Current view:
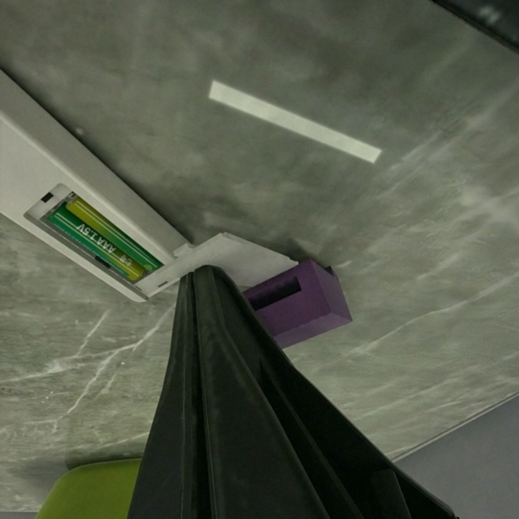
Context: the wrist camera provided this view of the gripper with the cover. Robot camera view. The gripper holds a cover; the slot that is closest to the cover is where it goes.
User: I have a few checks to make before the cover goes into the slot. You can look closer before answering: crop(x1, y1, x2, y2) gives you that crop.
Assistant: crop(130, 140, 390, 400)
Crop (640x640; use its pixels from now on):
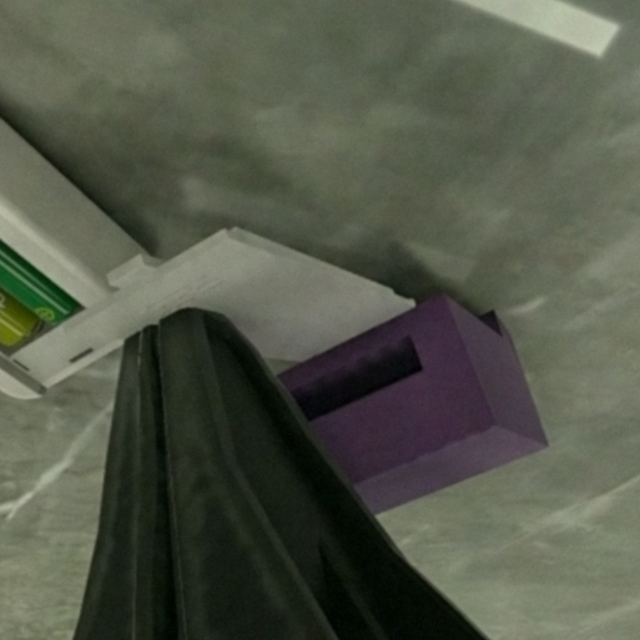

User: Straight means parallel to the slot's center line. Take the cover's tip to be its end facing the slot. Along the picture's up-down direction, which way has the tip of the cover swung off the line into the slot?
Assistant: Upward

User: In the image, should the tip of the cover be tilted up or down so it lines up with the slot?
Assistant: down

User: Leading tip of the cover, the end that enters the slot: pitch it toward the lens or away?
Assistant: Toward the lens
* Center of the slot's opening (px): (348,383)
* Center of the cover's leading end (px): (358,331)
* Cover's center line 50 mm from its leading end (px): (199,294)
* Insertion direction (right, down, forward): [0.48, 0.26, 0.84]
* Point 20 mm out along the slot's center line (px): (291,363)
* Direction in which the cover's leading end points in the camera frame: [0.43, 0.13, 0.89]
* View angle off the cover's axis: 23 degrees
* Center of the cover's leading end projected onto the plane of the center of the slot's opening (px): (362,333)
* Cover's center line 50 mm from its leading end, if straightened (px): (183,244)
